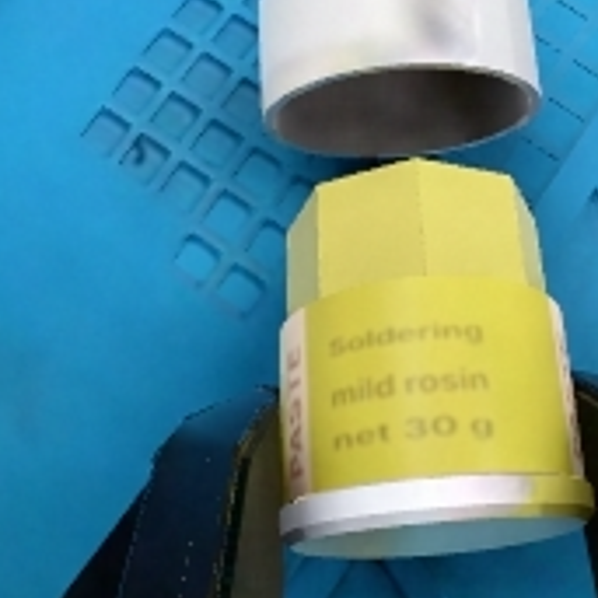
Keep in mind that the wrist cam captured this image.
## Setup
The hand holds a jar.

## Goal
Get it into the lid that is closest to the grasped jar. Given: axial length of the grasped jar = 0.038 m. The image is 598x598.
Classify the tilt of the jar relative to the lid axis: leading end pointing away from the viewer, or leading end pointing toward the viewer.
Away
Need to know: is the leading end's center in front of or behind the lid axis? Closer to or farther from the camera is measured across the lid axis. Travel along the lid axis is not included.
Behind
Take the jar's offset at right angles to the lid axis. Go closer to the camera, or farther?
Closer.
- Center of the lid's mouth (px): (402, 117)
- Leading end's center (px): (411, 225)
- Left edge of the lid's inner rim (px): (274, 130)
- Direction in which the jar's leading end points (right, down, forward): [-0.09, -0.91, 0.41]
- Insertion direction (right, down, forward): [-0.09, -0.99, 0.14]
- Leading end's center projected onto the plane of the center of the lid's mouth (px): (403, 123)
